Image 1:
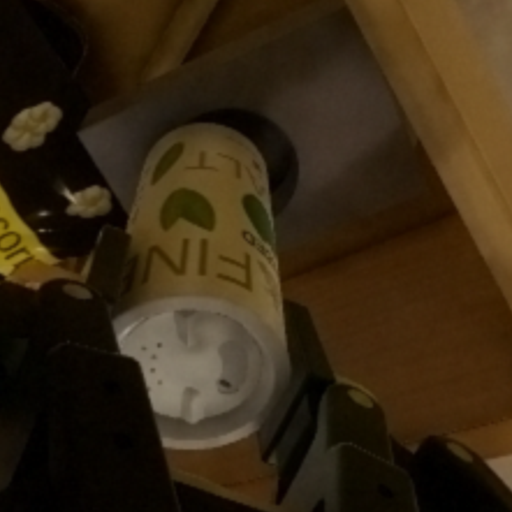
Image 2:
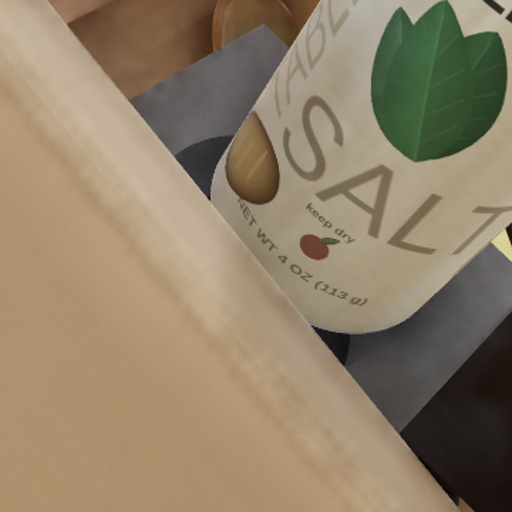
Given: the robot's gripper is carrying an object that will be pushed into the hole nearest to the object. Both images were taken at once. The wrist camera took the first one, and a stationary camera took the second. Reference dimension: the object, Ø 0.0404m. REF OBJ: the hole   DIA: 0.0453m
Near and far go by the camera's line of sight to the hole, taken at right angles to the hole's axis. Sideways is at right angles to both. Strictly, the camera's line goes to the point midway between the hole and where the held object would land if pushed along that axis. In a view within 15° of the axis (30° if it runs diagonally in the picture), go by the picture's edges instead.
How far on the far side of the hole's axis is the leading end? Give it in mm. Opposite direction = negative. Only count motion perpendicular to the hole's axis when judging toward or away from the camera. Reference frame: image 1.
1
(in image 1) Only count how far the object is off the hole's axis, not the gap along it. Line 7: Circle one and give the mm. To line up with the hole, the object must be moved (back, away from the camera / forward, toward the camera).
Forward, toward the camera, 1 mm
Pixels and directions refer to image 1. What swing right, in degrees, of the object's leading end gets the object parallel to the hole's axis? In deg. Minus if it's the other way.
-1
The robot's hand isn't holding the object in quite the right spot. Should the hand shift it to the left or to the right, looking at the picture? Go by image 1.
It should shift it to the right.
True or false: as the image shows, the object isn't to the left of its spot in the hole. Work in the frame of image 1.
False
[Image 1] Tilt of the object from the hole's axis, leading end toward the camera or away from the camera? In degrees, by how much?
toward, 1 degree
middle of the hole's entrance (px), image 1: [230, 173]
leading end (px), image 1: [205, 178]
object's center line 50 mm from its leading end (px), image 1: [198, 263]
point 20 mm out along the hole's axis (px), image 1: [231, 201]
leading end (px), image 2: [318, 231]
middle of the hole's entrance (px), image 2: [277, 246]
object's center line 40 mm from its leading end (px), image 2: [455, 66]
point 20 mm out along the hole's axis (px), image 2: [334, 173]
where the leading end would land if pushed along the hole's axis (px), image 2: [316, 235]
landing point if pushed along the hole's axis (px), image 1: [205, 176]
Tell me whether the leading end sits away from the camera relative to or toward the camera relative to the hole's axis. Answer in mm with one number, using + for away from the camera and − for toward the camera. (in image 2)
7
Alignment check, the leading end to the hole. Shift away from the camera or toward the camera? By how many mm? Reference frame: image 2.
toward, 7 mm
